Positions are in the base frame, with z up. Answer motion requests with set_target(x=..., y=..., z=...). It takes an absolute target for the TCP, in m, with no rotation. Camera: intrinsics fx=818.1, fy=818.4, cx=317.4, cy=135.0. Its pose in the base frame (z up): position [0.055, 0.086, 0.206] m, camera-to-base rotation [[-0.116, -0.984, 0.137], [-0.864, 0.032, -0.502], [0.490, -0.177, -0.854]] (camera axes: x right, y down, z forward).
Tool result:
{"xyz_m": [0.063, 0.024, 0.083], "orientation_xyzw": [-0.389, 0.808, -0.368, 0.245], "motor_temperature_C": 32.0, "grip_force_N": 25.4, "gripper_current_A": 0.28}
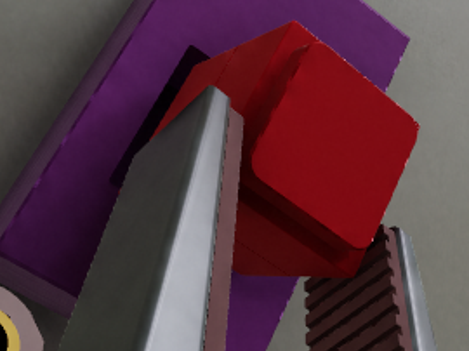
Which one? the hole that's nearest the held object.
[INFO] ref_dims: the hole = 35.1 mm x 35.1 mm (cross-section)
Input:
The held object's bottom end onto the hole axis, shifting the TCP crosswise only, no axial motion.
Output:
set_target(x=0.067, y=0.021, z=0.083)
